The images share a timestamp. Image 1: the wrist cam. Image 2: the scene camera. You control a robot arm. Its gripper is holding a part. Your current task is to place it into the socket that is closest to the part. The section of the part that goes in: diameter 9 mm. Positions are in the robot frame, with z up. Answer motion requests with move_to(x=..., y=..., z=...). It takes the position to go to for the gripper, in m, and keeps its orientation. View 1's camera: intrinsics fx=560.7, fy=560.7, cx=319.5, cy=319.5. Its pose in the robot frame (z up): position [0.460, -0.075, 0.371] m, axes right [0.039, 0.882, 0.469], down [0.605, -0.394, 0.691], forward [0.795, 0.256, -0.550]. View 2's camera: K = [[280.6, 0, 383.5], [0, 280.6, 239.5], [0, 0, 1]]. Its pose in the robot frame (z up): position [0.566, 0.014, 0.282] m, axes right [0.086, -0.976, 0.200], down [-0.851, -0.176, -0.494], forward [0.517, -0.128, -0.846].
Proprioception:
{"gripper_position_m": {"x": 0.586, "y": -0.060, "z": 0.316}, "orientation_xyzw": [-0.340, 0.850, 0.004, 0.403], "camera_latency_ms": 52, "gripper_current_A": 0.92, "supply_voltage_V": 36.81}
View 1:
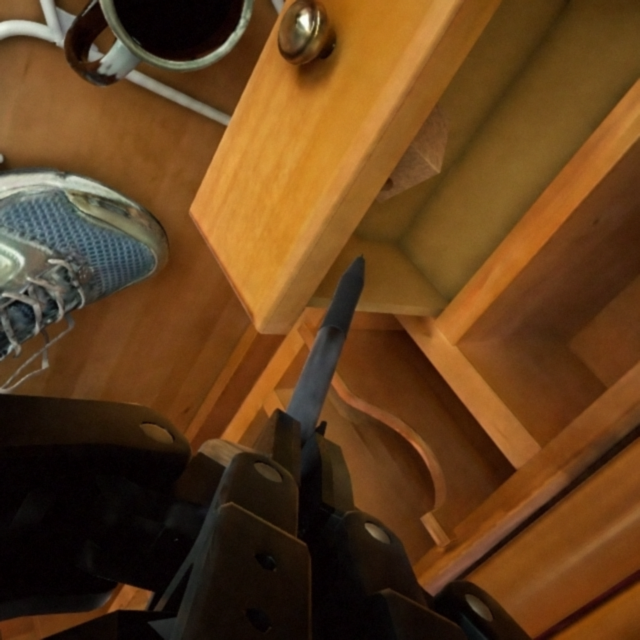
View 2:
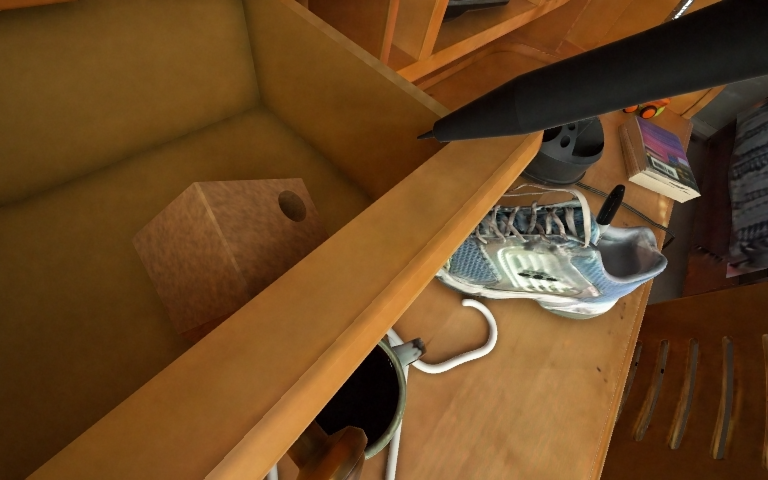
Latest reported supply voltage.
36.81 V
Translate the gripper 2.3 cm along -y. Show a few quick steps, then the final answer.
Now at {"x": 0.586, "y": -0.060, "z": 0.316}
Move by {"x": 0.000, "y": -0.023, "z": 0.000}
x: 0.586 + 0.000 = 0.586
y: -0.060 - 0.023 = -0.083
z: 0.316 + 0.000 = 0.316
Final answer: move_to(x=0.586, y=-0.083, z=0.316)
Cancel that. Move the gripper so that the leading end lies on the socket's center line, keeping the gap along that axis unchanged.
move_to(x=0.590, y=-0.060, z=0.315)
